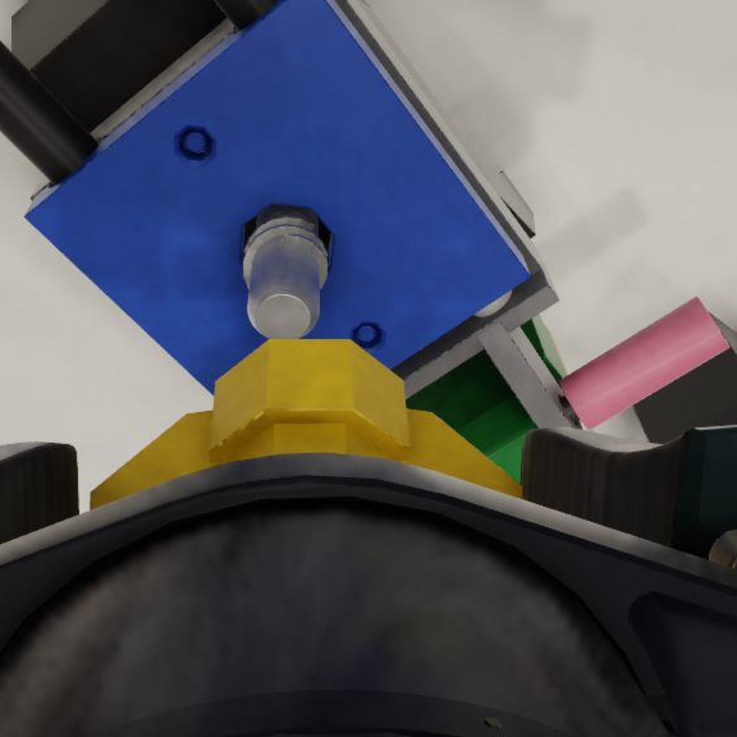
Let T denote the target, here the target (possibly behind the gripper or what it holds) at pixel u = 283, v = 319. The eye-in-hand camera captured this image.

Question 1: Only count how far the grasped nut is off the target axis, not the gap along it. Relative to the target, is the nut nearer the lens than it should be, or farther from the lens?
Nearer
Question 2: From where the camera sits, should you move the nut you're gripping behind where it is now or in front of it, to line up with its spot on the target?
Behind
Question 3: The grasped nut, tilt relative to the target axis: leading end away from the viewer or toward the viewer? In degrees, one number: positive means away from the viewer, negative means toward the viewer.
-9.9
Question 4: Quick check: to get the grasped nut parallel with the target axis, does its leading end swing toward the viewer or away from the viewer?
away
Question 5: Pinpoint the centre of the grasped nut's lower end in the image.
(310, 406)
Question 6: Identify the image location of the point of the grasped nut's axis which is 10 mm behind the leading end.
(310, 445)
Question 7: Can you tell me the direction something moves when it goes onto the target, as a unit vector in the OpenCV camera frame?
[-0.07, -0.57, 0.82]
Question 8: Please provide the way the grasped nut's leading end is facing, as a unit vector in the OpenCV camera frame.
[-0.06, -0.71, 0.71]
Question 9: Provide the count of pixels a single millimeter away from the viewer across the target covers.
4.0
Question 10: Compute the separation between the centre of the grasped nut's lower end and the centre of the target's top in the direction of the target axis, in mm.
37.0
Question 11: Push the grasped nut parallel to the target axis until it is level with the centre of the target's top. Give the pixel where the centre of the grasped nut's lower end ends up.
(310, 309)
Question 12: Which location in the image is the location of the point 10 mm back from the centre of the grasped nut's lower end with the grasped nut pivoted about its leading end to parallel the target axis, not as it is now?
(310, 437)
